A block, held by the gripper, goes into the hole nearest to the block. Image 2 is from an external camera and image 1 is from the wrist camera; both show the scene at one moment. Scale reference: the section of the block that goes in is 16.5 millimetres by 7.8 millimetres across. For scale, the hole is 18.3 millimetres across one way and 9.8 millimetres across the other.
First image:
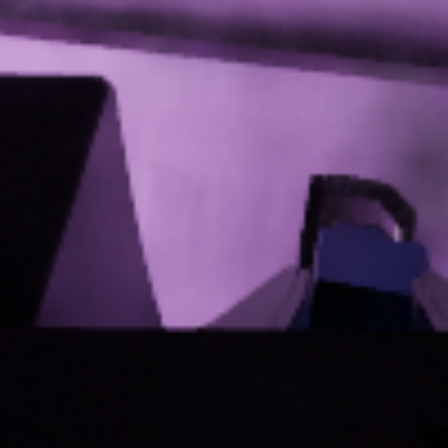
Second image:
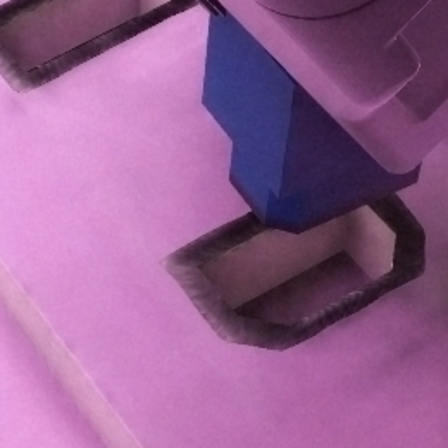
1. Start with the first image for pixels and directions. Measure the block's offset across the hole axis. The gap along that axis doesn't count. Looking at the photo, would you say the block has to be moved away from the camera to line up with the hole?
Yes
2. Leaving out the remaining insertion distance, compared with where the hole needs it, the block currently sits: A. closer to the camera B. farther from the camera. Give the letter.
A
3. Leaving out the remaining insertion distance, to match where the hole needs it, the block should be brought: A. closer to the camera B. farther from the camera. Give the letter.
B
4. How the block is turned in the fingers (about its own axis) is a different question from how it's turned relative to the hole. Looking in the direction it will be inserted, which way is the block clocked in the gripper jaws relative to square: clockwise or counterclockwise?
Clockwise
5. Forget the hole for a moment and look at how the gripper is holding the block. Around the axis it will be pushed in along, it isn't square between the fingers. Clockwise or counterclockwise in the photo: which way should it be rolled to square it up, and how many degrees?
counterclockwise, 9 degrees
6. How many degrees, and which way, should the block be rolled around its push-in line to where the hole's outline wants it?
4° counterclockwise.
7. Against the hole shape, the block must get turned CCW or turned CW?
CCW
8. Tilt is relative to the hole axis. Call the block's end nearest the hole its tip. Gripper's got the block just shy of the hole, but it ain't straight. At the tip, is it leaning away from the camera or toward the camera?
Away
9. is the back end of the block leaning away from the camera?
no
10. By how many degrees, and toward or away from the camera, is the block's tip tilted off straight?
2 degrees, away from the camera.
